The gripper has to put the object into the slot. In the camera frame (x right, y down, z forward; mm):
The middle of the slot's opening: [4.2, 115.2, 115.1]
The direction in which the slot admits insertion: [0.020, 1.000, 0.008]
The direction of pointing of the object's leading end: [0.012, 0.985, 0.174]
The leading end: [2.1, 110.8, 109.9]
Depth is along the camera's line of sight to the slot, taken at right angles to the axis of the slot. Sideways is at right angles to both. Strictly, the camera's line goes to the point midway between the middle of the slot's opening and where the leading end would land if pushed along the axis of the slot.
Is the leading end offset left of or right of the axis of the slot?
Left
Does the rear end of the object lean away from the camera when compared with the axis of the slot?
No
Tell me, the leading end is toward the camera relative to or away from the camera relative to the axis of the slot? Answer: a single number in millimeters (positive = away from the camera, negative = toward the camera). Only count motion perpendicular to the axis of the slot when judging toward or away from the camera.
-5
